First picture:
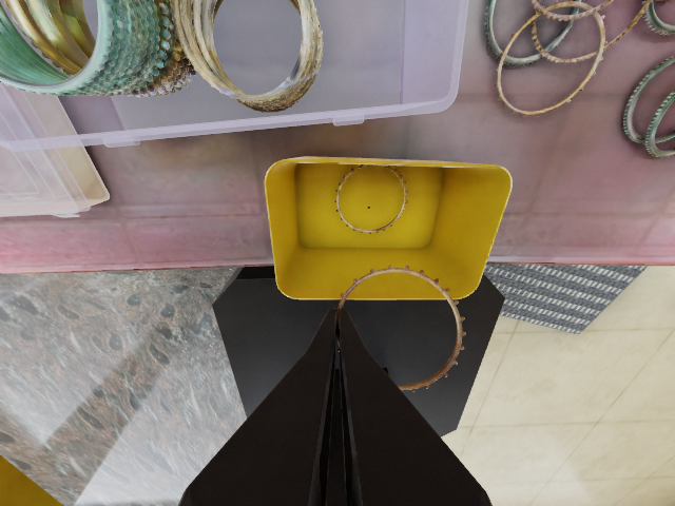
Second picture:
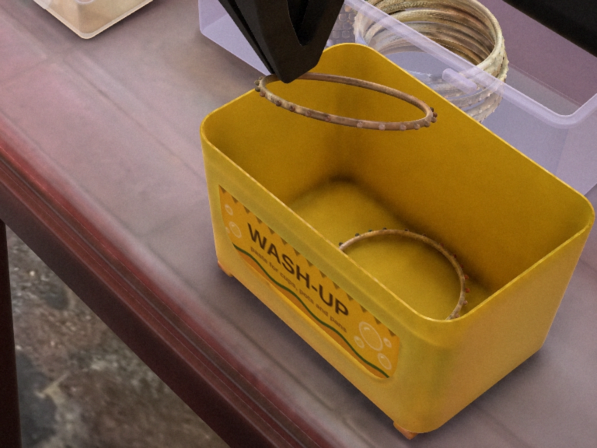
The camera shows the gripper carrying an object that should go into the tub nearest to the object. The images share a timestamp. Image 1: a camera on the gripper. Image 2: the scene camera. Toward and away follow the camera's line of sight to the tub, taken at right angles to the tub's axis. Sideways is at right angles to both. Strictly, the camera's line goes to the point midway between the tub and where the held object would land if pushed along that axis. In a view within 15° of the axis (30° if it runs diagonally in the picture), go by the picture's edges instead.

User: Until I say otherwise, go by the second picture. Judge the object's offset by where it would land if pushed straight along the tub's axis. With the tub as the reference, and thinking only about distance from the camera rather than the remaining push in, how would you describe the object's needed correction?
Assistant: Further from the camera
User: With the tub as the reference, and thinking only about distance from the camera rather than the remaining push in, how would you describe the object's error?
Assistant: Closer to the camera than the target
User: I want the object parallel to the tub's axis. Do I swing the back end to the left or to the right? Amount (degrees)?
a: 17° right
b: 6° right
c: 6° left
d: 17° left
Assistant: c
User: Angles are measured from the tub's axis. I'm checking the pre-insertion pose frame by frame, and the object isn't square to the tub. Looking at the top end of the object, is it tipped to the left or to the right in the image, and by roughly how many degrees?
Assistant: To the right, about 6°
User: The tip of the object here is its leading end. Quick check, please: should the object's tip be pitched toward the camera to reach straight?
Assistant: No
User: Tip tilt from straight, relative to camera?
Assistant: 26° toward the camera.
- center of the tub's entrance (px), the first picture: (383, 239)
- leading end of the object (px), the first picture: (395, 328)
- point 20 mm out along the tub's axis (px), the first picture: (391, 256)
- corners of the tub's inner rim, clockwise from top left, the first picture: (265, 161), (516, 167), (472, 298), (279, 297)
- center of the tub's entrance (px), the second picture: (391, 168)
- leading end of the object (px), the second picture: (345, 103)
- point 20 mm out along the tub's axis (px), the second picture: (396, 125)
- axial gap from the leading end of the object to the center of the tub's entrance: 43 mm
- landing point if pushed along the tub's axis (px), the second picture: (338, 200)
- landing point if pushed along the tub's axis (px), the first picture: (378, 277)
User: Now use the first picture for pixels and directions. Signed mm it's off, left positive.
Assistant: 11 mm
